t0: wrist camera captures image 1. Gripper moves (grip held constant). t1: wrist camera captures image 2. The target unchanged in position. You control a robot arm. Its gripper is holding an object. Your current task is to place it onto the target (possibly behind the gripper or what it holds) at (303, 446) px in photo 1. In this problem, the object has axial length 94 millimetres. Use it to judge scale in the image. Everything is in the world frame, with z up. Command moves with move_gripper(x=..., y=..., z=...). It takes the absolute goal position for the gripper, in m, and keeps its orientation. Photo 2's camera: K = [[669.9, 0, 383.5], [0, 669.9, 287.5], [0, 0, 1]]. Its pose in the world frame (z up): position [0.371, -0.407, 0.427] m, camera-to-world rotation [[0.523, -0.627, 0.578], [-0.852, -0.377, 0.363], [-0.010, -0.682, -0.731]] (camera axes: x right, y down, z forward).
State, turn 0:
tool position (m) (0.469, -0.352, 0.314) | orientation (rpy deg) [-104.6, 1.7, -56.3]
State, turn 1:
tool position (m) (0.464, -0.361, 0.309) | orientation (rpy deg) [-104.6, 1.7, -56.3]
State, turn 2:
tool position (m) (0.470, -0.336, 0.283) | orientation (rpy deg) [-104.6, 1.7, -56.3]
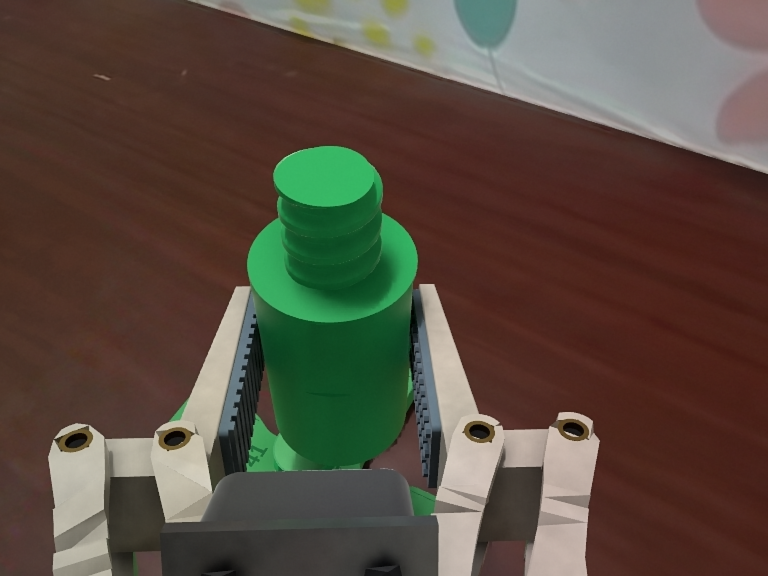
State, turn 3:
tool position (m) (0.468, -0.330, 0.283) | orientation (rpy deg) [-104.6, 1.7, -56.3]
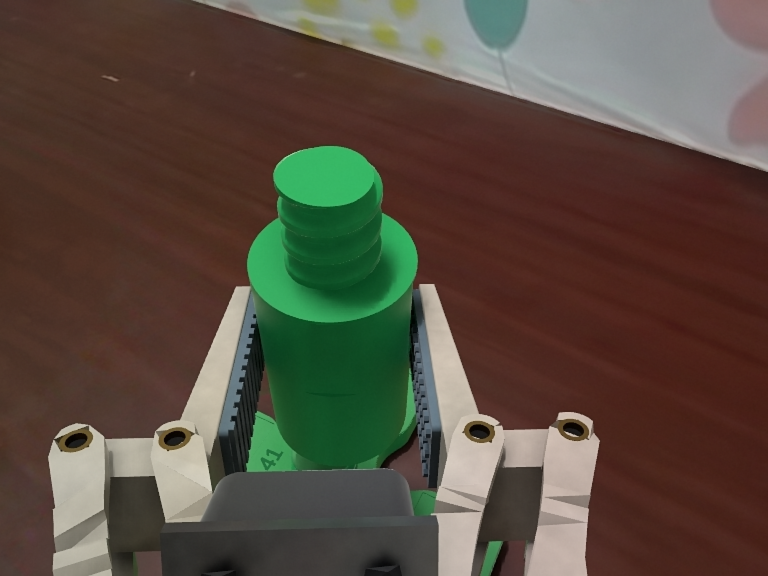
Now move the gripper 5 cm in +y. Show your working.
Now at (0.468, -0.330, 0.283)
Move by (0.000, 0.050, 0.000)
x: 0.468 + 0.000 = 0.468
y: -0.330 + 0.050 = -0.280
z: 0.283 + 0.000 = 0.283
Answer: move_gripper(x=0.468, y=-0.280, z=0.283)
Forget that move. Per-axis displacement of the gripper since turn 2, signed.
(-0.002, 0.006, 0.000)
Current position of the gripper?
(0.468, -0.330, 0.283)
